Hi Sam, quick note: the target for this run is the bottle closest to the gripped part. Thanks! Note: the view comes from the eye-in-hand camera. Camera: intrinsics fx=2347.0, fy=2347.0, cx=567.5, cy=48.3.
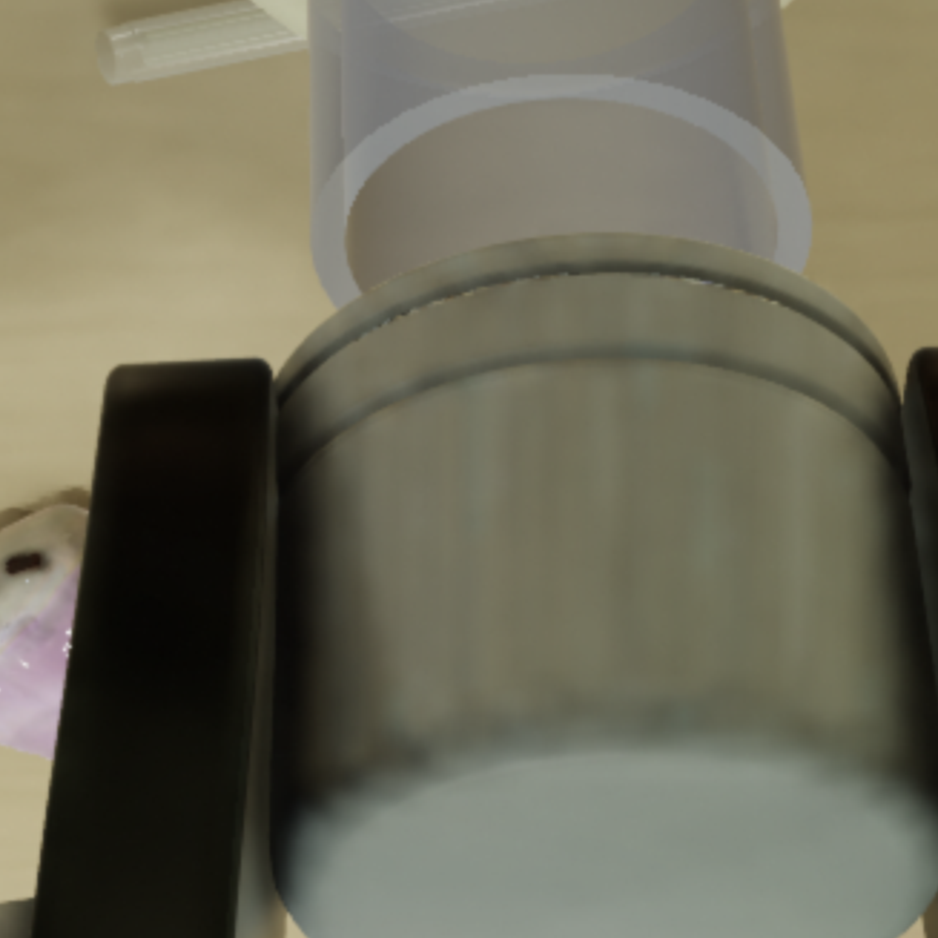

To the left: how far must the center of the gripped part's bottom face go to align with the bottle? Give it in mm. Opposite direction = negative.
0.2

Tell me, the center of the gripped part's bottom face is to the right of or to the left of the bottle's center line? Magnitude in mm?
Right, 0.2 mm

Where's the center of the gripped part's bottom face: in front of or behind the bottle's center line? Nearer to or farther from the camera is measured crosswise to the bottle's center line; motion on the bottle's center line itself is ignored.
Behind

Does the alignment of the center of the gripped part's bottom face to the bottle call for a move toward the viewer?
Yes

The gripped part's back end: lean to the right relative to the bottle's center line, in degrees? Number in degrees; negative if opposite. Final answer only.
0

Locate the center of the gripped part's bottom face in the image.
[578, 428]

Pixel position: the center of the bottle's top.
[564, 246]

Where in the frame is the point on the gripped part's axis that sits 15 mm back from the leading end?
[593, 704]

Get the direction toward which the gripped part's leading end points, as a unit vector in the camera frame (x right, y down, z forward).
[-0.04, -0.72, 0.70]

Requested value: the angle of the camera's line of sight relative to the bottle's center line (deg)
51 degrees

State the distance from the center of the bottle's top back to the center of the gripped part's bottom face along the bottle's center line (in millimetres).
6.5 mm

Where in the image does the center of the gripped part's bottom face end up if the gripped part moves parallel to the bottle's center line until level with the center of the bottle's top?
[572, 322]
